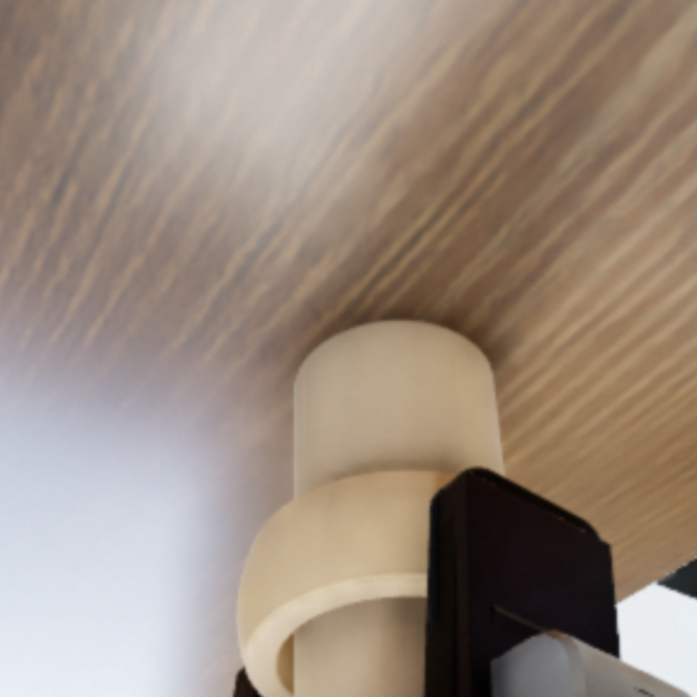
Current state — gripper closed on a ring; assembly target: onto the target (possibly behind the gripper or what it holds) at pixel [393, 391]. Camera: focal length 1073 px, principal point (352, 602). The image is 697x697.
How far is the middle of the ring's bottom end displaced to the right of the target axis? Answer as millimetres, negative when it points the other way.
-0.6
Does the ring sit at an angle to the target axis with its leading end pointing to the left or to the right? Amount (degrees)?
right, 1°
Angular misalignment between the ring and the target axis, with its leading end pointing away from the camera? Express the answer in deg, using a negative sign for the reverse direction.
5
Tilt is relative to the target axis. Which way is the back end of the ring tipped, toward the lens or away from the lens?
Toward the lens
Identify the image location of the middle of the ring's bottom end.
(399, 565)
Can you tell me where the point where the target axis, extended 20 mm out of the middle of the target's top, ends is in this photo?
(399, 505)
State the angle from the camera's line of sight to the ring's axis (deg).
54°
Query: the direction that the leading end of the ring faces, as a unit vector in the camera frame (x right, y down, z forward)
[-0.01, -0.83, 0.55]
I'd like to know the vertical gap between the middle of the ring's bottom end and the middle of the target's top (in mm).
29.5 mm
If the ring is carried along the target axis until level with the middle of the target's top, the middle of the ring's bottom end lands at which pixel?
(389, 393)
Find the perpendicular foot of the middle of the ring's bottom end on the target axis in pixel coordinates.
(403, 564)
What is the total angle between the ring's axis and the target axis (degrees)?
5°
